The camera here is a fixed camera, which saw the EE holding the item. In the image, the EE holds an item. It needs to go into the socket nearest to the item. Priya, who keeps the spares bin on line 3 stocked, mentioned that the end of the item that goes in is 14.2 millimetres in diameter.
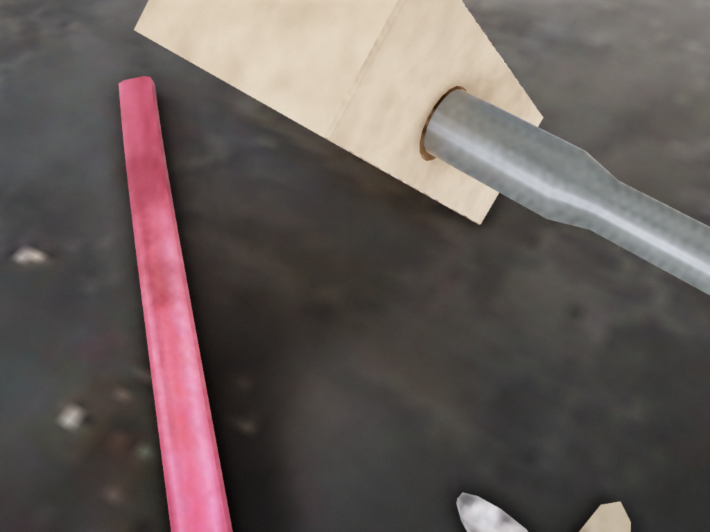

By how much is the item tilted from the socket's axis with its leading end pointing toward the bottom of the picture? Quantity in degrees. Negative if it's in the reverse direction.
-1

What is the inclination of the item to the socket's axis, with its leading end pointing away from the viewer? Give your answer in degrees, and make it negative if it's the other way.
0

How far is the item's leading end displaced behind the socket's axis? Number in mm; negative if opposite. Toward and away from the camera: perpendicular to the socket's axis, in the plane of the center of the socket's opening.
-3.2

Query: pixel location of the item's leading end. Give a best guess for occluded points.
(445, 122)

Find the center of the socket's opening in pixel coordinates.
(444, 124)

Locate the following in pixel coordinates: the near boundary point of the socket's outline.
(428, 116)

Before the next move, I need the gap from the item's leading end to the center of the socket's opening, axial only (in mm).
1.6

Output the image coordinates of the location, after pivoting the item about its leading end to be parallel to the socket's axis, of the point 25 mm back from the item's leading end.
(553, 176)

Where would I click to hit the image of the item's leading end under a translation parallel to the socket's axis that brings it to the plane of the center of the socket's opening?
(439, 118)
